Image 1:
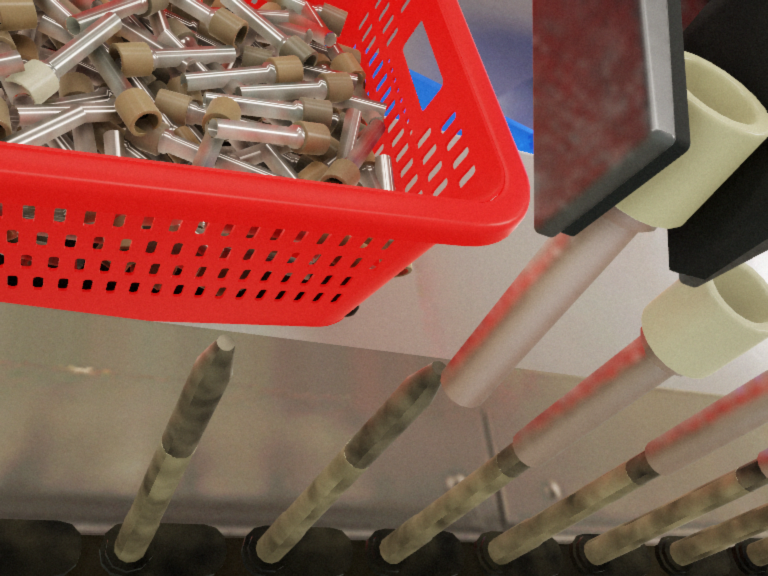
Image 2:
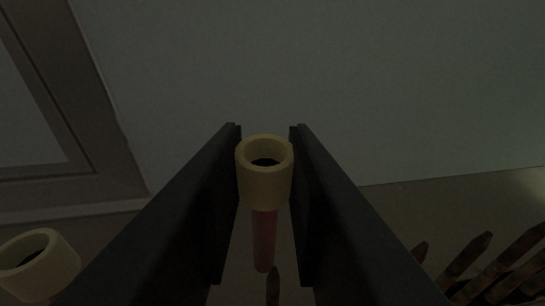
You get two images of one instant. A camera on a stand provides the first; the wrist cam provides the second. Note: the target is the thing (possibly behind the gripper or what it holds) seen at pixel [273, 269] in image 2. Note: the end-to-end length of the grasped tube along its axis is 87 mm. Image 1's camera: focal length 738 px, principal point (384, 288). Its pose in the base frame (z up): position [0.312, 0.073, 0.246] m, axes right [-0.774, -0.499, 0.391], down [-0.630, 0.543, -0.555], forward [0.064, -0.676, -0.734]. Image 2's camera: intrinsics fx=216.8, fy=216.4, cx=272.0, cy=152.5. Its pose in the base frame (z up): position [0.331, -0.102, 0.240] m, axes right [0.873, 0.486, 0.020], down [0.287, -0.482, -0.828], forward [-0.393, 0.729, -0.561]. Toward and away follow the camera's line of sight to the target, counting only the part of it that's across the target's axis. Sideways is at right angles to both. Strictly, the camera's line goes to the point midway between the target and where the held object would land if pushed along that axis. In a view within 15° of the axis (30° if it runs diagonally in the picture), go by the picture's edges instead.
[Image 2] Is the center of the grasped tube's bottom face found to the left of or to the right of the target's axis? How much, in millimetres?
left, 6 mm

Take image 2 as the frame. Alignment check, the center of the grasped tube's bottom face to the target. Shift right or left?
right

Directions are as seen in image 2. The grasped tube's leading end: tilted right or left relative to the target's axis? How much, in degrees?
left, 0.7 deg

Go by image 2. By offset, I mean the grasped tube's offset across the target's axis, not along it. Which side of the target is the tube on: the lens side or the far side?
the far side

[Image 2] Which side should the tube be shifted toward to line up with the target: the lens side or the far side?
the lens side

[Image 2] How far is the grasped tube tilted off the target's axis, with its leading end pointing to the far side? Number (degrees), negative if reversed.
5.2

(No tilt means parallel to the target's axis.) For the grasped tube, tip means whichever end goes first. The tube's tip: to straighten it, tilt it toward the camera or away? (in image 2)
Toward, by 5.2°.

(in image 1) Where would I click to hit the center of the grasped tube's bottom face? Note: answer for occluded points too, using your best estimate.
(463, 385)

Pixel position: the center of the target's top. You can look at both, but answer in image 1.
(439, 368)

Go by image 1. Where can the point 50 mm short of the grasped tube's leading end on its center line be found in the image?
(583, 244)

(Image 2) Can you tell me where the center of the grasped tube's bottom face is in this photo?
(263, 262)

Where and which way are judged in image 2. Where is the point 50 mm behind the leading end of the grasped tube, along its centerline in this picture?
(264, 212)

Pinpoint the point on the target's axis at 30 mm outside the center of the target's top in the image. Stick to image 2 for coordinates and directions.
(275, 238)

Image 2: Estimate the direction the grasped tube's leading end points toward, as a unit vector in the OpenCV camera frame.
[-0.03, 0.77, 0.63]

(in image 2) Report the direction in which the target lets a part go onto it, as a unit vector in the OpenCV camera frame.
[-0.02, 0.83, 0.56]

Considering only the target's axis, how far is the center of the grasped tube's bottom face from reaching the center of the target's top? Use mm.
1 mm

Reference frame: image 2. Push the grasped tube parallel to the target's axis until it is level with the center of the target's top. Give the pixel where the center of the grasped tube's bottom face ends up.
(263, 263)

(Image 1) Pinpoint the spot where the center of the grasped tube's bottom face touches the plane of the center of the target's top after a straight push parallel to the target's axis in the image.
(462, 386)

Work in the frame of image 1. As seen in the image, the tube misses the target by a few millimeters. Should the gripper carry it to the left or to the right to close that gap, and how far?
To the left, 7 mm

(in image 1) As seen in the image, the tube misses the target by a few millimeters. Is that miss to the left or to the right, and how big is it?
To the right, 7 mm

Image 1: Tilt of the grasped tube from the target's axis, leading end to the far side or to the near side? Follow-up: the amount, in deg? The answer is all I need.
near side, 3.8 deg

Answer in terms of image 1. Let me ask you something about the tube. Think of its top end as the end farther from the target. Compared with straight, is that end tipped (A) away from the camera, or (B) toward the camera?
A
